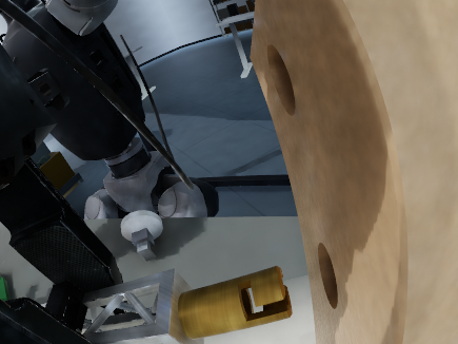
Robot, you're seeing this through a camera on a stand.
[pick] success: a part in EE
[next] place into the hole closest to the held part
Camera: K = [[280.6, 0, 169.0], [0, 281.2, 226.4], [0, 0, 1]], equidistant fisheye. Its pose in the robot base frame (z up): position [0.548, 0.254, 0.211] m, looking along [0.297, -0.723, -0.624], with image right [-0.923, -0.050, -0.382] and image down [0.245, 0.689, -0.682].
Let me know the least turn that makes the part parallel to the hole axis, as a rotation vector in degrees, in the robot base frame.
[0, -8, 1]
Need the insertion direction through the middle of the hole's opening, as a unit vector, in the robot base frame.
[-1.00, 0.00, 0.00]
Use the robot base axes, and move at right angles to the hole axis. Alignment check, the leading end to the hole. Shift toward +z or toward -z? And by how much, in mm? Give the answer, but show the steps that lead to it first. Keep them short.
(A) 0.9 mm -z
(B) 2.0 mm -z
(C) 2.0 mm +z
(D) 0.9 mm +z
Move toward the bottom of the picture ≈ -1.1 mm, along [0.00, 0.85, -0.52]
Move away from the viewer ≈ -1.7 mm, along [0.00, -0.52, -0.85]
z: -1.1 × -0.52 + -1.7 × -0.85 = 2.0 mm
Final answer: C
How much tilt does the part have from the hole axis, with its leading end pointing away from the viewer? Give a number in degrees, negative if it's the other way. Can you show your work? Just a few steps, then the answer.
Leading end at (286, 290)
50 mm back along its center line: (136, 325)
If it were straight, that would be at (125, 319)
The difference has a component of 9.0 px away from the viewer
At about 1.46 px/mm, that's 9.0 / 1.46 = 6.2 mm
Its tail end leans asin(6.2 / 50) = 7° that way, so its leading end points toward the viewer
Final answer: -7
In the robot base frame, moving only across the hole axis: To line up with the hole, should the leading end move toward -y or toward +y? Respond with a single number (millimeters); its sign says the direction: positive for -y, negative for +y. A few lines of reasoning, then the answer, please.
Move toward the bottom of the picture ≈ -1.1 mm, along [0.00, 0.85, -0.52]
Move away from the viewer ≈ -1.7 mm, along [0.00, -0.52, -0.85]
y: -1.1 × 0.85 + -1.7 × -0.52 = -0.1 mm
Final answer: 0.1
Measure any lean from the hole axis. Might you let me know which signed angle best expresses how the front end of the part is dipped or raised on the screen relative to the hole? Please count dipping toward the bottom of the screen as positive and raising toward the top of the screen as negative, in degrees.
-3°
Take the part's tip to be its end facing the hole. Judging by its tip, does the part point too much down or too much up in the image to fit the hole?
up
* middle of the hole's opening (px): (327, 275)
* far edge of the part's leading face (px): (288, 289)
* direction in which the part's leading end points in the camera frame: [0.86, -0.32, -0.39]
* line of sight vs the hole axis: 78°
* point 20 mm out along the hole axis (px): (257, 293)
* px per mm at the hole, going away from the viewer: 0.7
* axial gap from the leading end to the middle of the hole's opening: 11.9 mm
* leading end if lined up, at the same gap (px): (286, 286)
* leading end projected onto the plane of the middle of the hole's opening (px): (327, 280)
